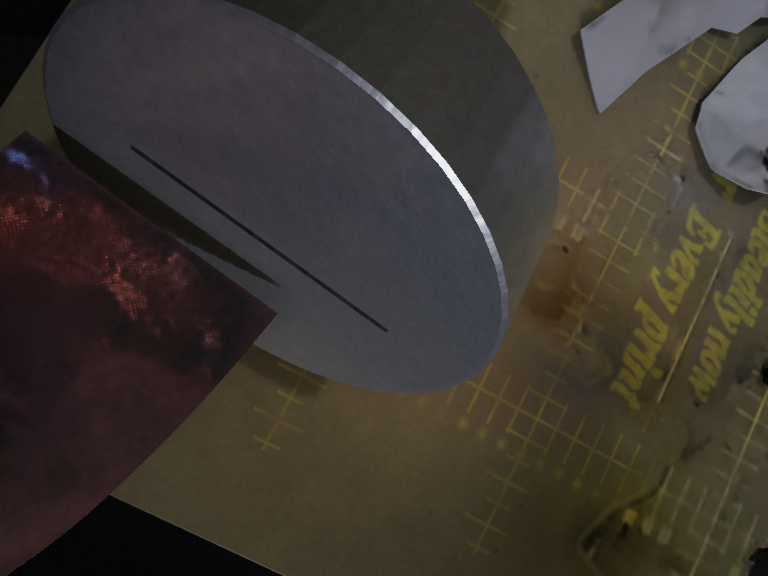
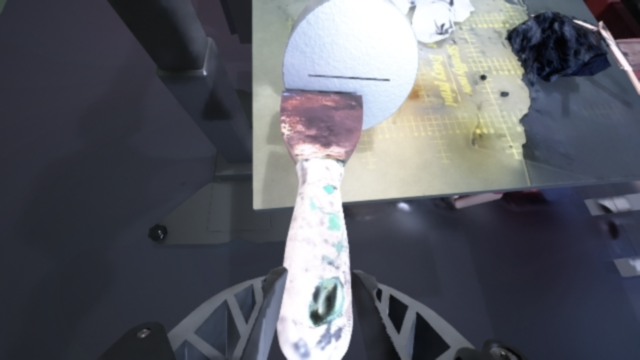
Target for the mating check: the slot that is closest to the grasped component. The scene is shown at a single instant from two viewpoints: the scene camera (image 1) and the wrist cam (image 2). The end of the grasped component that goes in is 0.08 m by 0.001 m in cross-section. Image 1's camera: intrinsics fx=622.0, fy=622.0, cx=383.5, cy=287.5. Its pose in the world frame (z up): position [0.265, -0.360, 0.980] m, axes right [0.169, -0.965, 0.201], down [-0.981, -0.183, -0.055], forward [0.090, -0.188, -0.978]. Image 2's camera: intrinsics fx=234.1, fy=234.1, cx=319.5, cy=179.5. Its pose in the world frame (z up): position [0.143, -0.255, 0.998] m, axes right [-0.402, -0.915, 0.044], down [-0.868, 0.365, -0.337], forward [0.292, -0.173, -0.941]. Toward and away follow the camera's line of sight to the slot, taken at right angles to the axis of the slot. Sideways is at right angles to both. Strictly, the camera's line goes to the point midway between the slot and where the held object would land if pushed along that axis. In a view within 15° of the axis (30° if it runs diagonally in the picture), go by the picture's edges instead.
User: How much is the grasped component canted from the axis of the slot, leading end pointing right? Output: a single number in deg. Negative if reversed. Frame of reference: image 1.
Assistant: 1
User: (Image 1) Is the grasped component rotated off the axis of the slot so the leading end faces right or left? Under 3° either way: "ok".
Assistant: ok
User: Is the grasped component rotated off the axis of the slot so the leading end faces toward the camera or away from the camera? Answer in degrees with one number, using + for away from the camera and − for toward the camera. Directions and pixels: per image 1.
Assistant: -1
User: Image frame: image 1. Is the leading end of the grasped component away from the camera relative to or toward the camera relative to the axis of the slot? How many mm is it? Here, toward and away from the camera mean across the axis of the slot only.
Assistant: Away, 17.3 mm
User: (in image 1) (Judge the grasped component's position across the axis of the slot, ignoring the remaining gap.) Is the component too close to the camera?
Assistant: No.
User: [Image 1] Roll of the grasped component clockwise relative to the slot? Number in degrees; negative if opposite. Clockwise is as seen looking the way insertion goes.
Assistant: 0
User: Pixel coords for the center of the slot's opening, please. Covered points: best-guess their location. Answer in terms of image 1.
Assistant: (263, 241)
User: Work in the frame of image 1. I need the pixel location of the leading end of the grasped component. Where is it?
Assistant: (155, 224)
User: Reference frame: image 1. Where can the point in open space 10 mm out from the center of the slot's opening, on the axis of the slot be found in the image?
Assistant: (241, 269)
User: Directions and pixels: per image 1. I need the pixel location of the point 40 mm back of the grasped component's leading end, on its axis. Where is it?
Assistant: (44, 339)
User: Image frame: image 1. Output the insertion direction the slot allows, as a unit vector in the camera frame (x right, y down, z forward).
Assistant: [0.44, -0.73, 0.53]
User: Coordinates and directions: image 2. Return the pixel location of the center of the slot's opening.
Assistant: (349, 77)
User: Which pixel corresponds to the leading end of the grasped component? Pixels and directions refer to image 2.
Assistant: (322, 93)
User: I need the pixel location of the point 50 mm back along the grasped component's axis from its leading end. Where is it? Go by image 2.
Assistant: (321, 121)
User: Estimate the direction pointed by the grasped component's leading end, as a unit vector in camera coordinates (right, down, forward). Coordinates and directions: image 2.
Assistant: [0.02, -0.74, 0.67]
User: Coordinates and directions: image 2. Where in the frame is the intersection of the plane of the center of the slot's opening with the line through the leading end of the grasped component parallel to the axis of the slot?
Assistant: (322, 89)
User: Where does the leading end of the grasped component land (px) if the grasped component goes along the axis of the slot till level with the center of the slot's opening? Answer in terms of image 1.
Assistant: (172, 206)
